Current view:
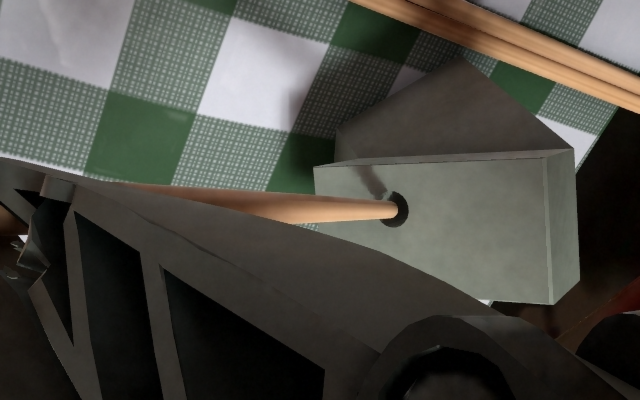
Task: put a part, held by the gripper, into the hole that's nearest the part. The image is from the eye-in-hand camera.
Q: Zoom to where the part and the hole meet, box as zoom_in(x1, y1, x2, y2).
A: zoom_in(320, 140, 450, 270)
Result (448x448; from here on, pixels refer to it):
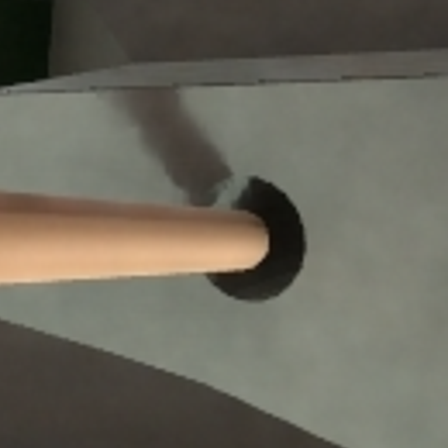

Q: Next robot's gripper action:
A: Tilt the part's rear end 6 degrees toward the bottom of the picture and 10 degrees to the far side, pivoting on its leading end. Then push it straight in.

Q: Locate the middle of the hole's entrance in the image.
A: x=248, y=239

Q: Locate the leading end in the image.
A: x=245, y=240

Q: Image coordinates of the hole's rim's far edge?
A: x=195, y=256

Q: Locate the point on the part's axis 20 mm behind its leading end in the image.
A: x=142, y=239

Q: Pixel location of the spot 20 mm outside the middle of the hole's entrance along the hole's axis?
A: x=113, y=282

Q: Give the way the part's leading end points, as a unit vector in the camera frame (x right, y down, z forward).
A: [0.44, 0.02, 0.90]

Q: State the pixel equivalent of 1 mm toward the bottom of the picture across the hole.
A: 13.3

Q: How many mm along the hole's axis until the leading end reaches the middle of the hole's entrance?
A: 1 mm

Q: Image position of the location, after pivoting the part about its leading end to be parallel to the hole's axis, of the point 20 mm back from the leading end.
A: x=110, y=284

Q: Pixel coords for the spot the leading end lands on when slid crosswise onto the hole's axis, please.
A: x=243, y=240

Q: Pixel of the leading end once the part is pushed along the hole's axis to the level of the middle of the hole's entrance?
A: x=250, y=238
